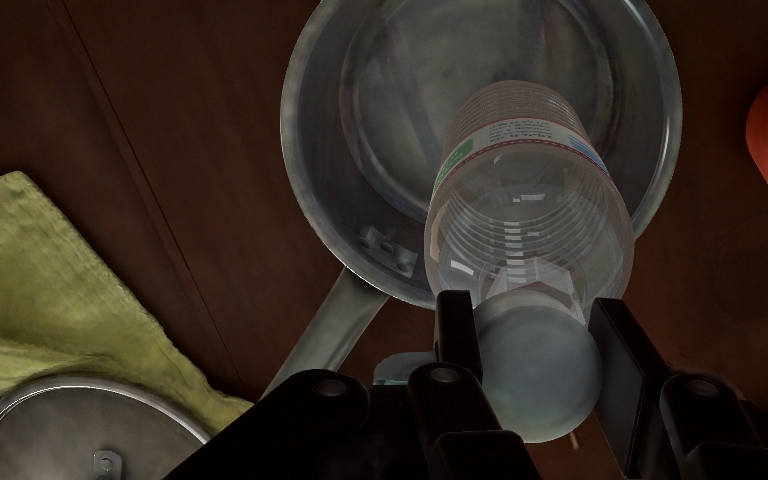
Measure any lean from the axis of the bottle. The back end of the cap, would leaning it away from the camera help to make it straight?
Yes
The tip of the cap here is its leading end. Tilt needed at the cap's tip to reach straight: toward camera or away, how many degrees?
Toward, 12.6°
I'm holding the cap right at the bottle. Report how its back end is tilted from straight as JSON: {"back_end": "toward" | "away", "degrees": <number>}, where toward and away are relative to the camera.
{"back_end": "toward", "degrees": 12.6}
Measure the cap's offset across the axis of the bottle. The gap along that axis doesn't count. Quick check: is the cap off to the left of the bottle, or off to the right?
It's off to the left.
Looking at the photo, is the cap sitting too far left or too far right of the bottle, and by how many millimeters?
Too far left, 4 mm
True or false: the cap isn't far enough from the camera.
True
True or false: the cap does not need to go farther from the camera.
False
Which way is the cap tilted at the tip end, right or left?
Left
